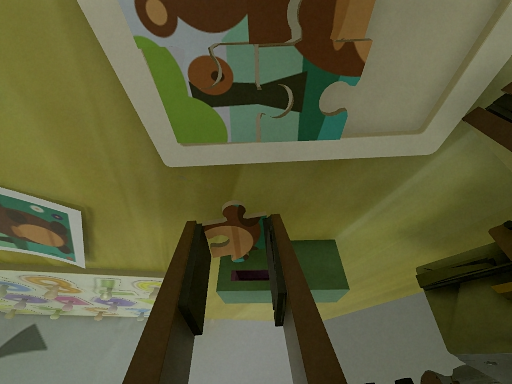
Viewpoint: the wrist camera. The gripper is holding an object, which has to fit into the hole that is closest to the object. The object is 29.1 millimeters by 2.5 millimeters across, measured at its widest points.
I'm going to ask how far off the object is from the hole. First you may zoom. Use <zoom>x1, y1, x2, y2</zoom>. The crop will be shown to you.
<zoom>200, 190, 330, 320</zoom>
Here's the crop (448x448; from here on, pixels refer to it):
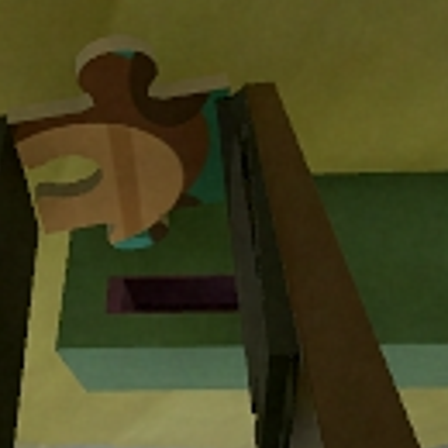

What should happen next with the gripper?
Tilt the object's tail end 4° to the left and 4° nearer to the camera, pivoting on its leading end. Turn it 12° clockwise, as seen from its tail end. Shift the object 10.1 mm to the right and 5.7 mm nearer to the camera. Then guide it straight in.

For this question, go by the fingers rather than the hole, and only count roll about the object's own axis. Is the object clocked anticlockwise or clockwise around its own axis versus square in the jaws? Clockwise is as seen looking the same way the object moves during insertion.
anticlockwise
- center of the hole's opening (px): [208, 293]
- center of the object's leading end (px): [139, 241]
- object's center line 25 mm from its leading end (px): [129, 159]
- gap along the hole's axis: 17.0 mm
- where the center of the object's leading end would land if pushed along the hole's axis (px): [150, 276]
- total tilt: 5°
